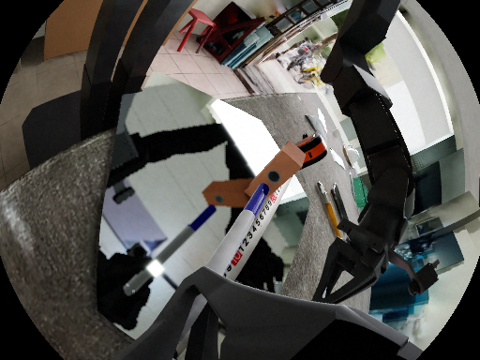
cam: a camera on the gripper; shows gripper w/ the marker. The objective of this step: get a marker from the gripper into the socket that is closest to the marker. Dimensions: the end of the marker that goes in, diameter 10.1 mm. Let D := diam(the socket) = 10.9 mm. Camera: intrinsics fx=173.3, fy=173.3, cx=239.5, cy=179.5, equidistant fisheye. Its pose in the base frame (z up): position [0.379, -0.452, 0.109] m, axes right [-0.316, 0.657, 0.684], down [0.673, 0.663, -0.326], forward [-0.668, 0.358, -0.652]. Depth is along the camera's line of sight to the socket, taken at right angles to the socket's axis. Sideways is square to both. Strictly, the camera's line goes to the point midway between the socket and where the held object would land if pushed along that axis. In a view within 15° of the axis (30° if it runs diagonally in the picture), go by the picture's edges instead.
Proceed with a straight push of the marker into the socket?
Not yet. Swing the marker's rear end 6.2 degrees farther from the camera, pivoting on its leading end. Shift the marker 2.0 mm right and 3.3 mm closer to the camera. Then push it straight in.

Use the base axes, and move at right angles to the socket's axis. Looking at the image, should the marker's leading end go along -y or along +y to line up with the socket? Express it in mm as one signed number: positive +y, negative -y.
0.1

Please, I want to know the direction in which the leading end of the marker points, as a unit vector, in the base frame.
[-0.96, 0.24, -0.11]

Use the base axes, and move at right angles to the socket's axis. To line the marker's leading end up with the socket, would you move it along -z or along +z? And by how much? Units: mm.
3.9 mm +z

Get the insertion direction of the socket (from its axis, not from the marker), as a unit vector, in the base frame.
[-0.98, 0.22, 0.00]

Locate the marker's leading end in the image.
(263, 188)

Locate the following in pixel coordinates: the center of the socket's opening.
(273, 176)

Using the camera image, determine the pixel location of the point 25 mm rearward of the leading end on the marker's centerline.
(254, 204)

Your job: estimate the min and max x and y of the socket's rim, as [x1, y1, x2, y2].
[268, 171, 279, 181]

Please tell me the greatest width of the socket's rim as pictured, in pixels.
12

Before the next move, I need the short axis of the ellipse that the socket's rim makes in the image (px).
9

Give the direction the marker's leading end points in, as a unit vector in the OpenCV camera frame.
[0.39, -0.45, 0.80]

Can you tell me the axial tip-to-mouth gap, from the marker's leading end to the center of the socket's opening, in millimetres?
17.6

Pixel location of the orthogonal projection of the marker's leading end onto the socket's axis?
(267, 186)

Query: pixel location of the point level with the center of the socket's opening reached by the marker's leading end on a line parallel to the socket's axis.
(270, 177)
